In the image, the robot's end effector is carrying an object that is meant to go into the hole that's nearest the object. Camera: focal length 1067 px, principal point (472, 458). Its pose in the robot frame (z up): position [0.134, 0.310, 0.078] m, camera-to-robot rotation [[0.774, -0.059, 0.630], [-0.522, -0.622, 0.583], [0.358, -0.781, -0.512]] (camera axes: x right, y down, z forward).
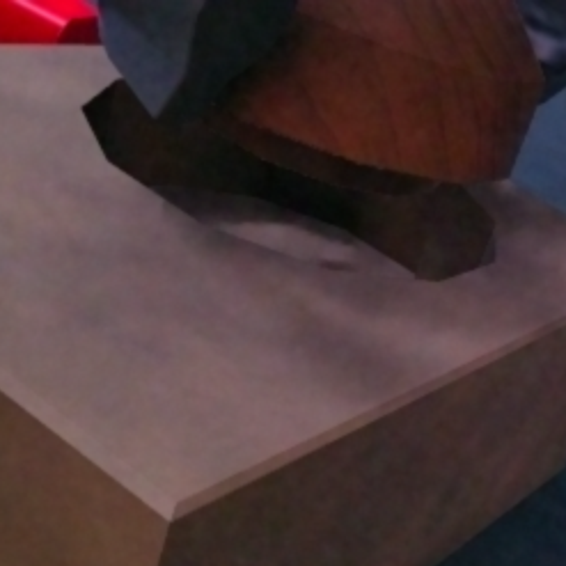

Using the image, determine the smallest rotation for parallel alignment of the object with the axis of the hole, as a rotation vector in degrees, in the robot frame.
[3, -2, 0]

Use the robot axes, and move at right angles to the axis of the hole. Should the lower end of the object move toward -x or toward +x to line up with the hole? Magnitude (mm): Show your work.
Move to the right ≈ -0.2 mm, along [0.85, -0.53, 0.00]
Move further from the camera ≈ 0.9 mm, along [0.53, 0.85, 0.00]
x: -0.2 × 0.85 + 0.9 × 0.53 = 0.3 mm
Final answer: 0.3 mm +x

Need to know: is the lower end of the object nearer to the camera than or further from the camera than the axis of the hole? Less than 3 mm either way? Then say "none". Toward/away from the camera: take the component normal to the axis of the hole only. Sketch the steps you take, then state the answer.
Lower end at (314, 142), hole at (304, 169)
Gap along the axis ≈ 3.8 mm
Pushed straight in, it lands at (305, 172)
Its miss has a component of 2.8 px nearer to the camera
Scale that way ≈ 3.02 px/mm
Offset = 2.8 / 3.02 = 0.9 mm
Final answer: none

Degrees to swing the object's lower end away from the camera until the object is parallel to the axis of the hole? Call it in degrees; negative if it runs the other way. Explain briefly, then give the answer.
If it were straight, the object would be seen about 72° from end-on
It's seen about 76° from end-on
Its top leans 76 - 72 = 4° further from the camera, so its lower end points nearer to the camera
Final answer: 4

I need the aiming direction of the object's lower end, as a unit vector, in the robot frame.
[-0.04, -0.06, -1.00]

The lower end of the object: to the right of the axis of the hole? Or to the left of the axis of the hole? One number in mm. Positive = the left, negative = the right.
-0.2

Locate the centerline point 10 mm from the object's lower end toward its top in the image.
(340, 55)

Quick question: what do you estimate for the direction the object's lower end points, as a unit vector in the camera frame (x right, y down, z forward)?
[-0.35, 0.82, 0.45]
